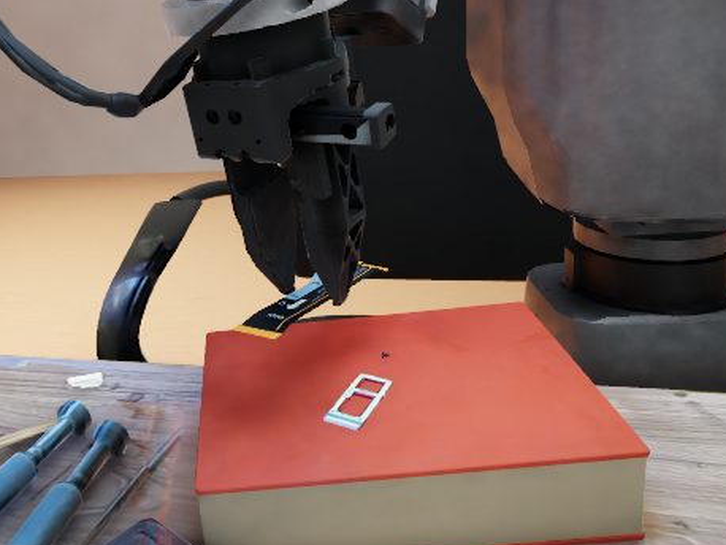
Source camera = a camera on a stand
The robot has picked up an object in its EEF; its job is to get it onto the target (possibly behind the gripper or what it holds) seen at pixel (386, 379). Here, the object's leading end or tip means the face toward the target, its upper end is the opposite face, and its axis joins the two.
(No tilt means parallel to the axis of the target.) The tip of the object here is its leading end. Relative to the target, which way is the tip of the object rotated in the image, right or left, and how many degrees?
Left, 2 degrees
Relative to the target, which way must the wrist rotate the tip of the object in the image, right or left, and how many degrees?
Right, 2 degrees
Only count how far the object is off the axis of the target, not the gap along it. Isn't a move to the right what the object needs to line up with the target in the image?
Yes
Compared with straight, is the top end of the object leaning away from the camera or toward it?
Away
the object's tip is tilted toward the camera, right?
yes
